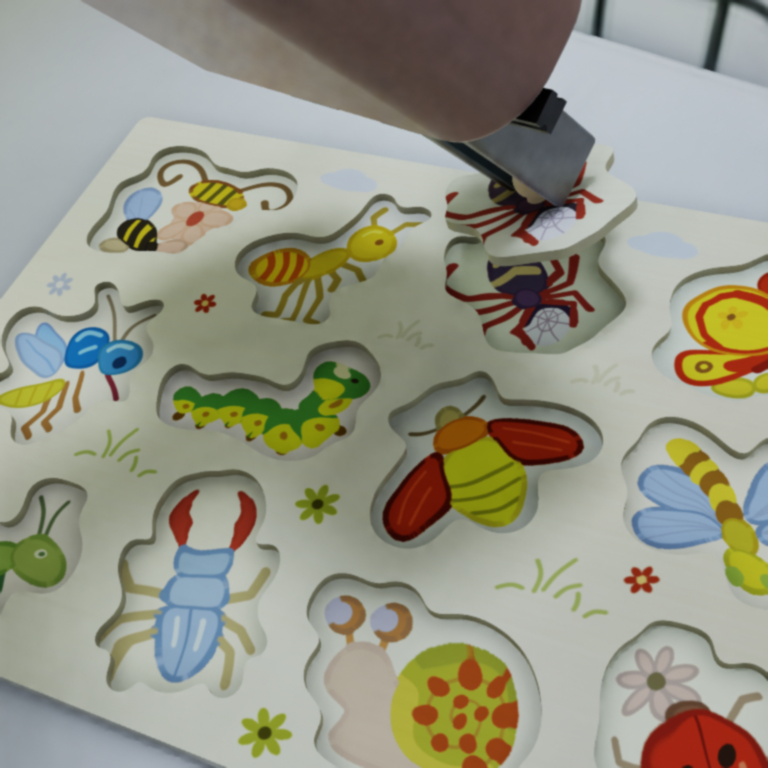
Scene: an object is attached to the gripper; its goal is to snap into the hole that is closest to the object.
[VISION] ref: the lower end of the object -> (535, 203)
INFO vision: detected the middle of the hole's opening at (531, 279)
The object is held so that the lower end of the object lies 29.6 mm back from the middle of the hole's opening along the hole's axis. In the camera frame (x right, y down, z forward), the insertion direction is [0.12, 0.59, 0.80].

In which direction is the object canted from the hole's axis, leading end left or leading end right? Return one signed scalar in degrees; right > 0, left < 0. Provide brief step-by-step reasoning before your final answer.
Leading end at (535, 203)
10 mm back along its center line: (528, 176)
If it were straight, that would be at (535, 179)
The difference has a component of 6.6 px left
At about 3.29 px/mm, that's 6.6 / 3.29 = 2.0 mm
Its tail end leans asin(2.0 / 10) = 12° that way, so its leading end points right
=> 12
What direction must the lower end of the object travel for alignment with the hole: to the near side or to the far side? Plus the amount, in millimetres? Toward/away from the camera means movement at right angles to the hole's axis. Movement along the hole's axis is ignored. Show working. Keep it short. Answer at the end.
Leading end at (535, 203), hole at (531, 279)
Gap along the axis ≈ 29.6 mm
Pushed straight in, it lands at (534, 268)
Its miss has a component of 10.2 px to the far side
Scale that way ≈ 2.17 px/mm
Offset = 10.2 / 2.17 = 4.7 mm
=> 4.7 mm to the near side
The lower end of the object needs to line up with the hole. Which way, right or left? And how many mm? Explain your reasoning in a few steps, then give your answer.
Leading end at (535, 203), hole at (531, 279)
Gap along the axis ≈ 29.6 mm
Pushed straight in, it lands at (534, 268)
Its miss has a component of 3.0 px right
Scale that way ≈ 2.98 px/mm
Offset = 3.0 / 2.98 = 1.0 mm
=> 1.0 mm left
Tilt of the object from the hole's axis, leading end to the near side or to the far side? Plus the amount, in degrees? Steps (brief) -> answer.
Leading end at (535, 203)
10 mm back along its center line: (528, 176)
If it were straight, that would be at (535, 179)
The difference has a component of 4.0 px to the far side
At about 2.19 px/mm, that's 4.0 / 2.19 = 1.8 mm
Its tail end leans asin(1.8 / 10) = 10° that way, so its leading end points to the near side
=> 10° to the near side
